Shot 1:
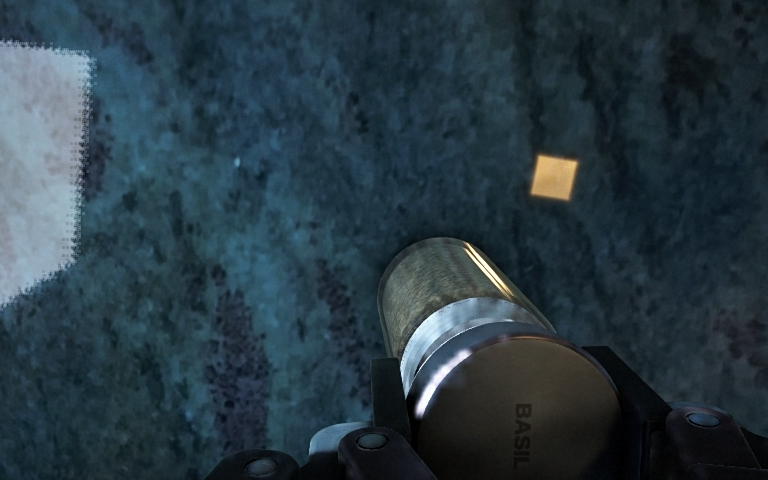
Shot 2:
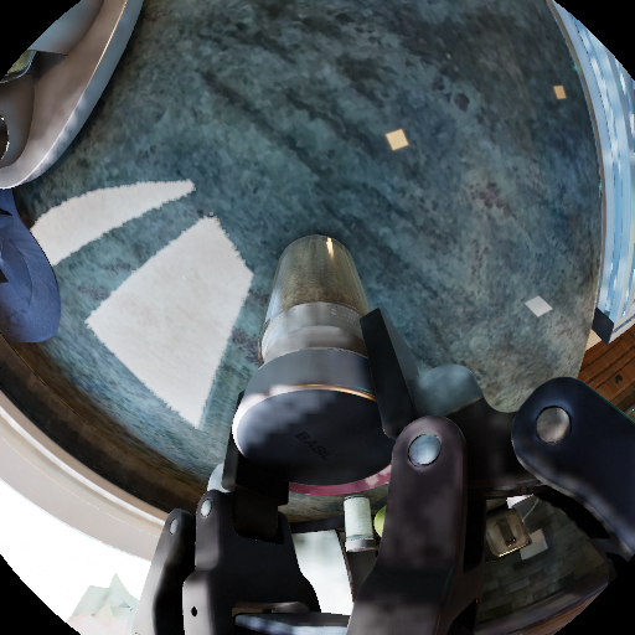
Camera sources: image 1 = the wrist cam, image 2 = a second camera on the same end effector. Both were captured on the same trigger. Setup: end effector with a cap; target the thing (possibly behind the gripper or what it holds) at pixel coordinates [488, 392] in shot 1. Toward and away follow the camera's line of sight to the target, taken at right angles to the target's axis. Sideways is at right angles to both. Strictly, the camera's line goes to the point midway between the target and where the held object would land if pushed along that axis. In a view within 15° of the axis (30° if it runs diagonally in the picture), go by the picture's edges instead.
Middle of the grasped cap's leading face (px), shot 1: (502, 421)
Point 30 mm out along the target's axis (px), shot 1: (520, 455)
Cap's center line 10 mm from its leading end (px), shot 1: (515, 438)
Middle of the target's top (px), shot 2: (319, 373)
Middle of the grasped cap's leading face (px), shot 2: (322, 409)
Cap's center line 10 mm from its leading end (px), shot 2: (321, 436)
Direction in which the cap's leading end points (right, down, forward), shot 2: [0.03, -0.47, 0.88]
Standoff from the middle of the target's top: 14.3 mm
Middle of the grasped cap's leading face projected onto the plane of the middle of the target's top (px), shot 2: (321, 374)
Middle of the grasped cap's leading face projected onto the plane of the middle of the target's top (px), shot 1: (489, 394)
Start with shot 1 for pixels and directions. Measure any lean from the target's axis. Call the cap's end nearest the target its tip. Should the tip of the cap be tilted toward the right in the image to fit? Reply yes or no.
yes
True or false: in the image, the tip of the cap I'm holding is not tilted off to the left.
False
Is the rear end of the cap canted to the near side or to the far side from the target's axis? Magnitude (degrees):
Near side, 5°
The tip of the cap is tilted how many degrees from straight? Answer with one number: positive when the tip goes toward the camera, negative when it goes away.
-5°
